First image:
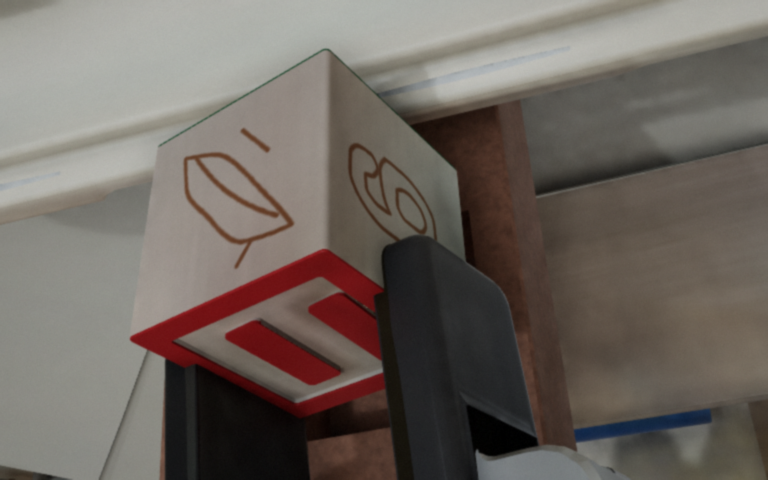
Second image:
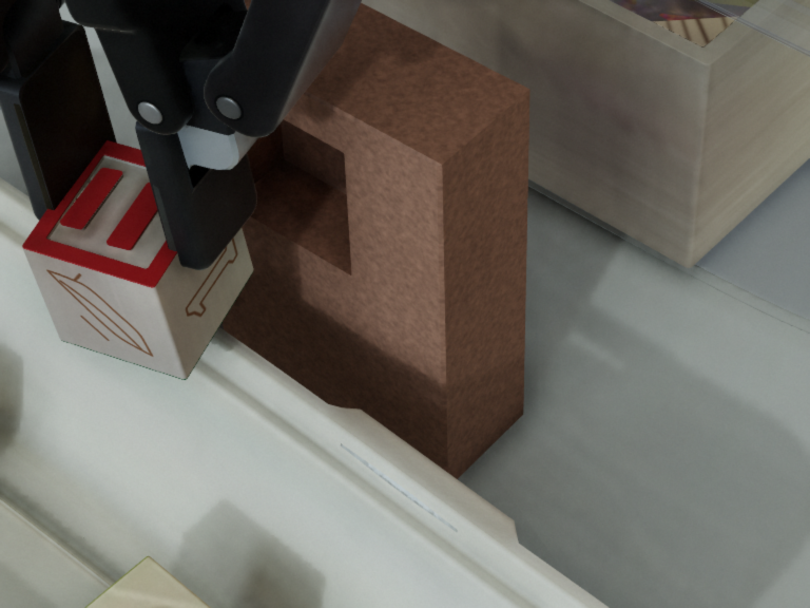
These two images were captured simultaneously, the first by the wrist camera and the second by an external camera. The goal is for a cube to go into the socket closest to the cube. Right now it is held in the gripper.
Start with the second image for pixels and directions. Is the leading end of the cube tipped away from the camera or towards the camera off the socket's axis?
Away
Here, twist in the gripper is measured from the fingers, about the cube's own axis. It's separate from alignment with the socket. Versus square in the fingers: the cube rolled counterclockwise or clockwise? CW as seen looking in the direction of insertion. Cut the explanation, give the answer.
Clockwise
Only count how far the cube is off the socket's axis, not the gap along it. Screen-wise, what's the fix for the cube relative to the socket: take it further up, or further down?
Take it further down on the screen.
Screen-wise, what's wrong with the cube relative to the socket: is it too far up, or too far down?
It's too far up on the screen.
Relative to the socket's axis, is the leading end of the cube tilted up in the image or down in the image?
Up
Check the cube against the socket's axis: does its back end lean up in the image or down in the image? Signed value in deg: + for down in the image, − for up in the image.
16
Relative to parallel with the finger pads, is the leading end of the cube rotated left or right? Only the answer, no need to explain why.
Left
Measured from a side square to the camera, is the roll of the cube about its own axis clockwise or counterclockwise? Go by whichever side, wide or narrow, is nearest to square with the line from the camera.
Counterclockwise
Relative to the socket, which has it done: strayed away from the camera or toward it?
away
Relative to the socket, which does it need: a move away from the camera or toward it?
toward
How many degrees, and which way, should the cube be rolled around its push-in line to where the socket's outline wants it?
2° clockwise.
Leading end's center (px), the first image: (376, 294)
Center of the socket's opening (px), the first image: (379, 325)
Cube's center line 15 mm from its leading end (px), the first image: (308, 246)
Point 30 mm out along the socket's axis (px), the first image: (299, 252)
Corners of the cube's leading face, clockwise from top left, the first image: (298, 245), (458, 170), (477, 356), (293, 421)
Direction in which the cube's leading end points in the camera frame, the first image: [0.59, 0.45, 0.67]
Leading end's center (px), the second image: (177, 204)
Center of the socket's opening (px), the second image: (283, 179)
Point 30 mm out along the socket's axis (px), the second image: (183, 261)
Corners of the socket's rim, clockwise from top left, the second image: (214, 81), (344, 153), (351, 276), (229, 204)
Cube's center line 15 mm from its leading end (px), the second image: (141, 259)
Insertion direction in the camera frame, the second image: [0.64, -0.57, 0.52]
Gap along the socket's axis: 22 mm
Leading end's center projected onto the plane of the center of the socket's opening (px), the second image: (252, 144)
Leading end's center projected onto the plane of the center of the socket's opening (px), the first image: (428, 345)
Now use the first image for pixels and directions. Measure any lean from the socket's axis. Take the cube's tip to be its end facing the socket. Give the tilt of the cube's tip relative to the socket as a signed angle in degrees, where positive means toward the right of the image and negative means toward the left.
+15°
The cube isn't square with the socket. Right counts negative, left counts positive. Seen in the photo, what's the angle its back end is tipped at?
15°
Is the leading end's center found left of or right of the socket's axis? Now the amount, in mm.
9 mm right
